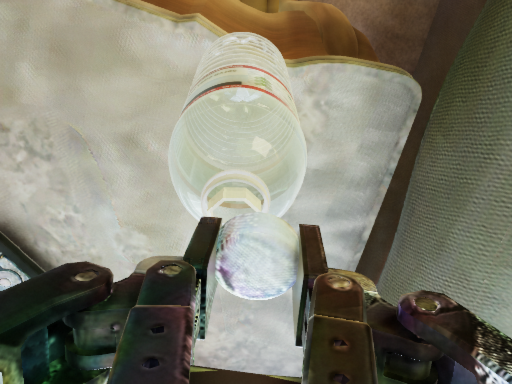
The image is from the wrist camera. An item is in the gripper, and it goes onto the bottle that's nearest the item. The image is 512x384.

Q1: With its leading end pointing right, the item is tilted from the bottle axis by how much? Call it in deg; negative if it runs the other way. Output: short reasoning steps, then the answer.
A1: Leading end at (257, 247)
10 mm back along its center line: (255, 268)
If it were straight, that would be at (257, 267)
The difference has a component of 2.1 px left
At about 3.39 px/mm, that's 2.1 / 3.39 = 0.6 mm
Its tail end leans asin(0.6 / 10) = 3° that way, so its leading end points right
Final answer: 3
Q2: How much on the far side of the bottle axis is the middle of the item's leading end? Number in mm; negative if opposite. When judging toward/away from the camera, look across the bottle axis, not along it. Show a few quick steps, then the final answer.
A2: Leading end at (257, 247), bottle at (234, 220)
Gap along the axis ≈ 29.4 mm
Pushed straight on, it lands at (256, 198)
Its miss has a component of 22.5 px towards the camera
Scale that way ≈ 2.28 px/mm
Offset = 22.5 / 2.28 = 9.9 mm
Final answer: -9.9
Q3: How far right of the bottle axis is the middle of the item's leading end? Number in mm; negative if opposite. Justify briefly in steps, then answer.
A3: Leading end at (257, 247), bottle at (234, 220)
Gap along the axis ≈ 29.4 mm
Pushed straight on, it lands at (256, 198)
Its miss has a component of 22.1 px right
Scale that way ≈ 2.7 px/mm
Offset = 22.1 / 2.7 = 8.2 mm
Final answer: 8.2
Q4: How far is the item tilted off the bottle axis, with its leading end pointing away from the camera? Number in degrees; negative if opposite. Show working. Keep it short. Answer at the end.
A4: If it were straight, the item would be seen about 37° from end-on
It's seen about 38° from end-on
Its tail end leans 38 - 37 = 1° away from the camera, so its leading end points towards the camera
Final answer: -1
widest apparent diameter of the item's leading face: 86 px
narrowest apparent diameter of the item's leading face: 68 px
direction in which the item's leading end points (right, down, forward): [0.06, -0.52, 0.85]
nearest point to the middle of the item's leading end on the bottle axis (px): (231, 271)
